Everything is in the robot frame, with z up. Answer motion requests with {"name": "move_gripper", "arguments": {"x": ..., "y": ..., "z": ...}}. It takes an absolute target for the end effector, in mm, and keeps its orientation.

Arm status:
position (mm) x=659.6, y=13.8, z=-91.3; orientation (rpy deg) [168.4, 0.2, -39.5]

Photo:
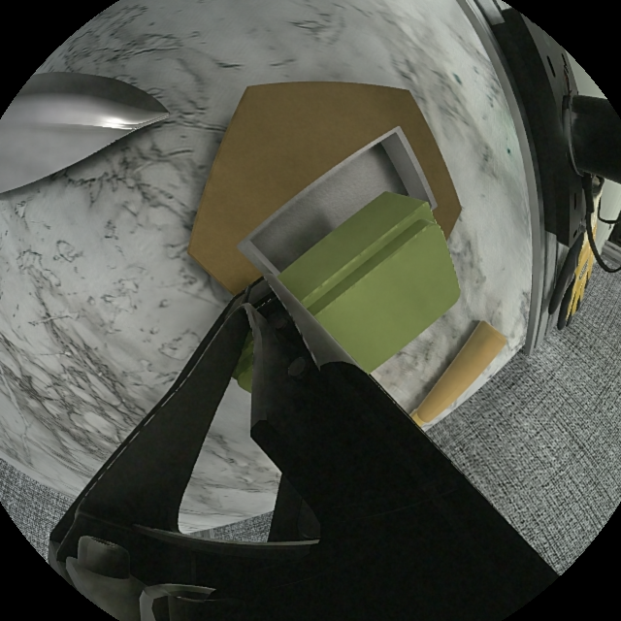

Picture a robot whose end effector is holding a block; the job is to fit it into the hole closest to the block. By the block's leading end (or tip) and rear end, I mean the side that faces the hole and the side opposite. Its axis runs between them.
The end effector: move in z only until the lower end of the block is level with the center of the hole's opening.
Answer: {"name": "move_gripper", "arguments": {"x": 659.6, "y": 13.8, "z": -105.3}}

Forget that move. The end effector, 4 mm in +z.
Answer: {"name": "move_gripper", "arguments": {"x": 659.6, "y": 13.8, "z": -87.3}}
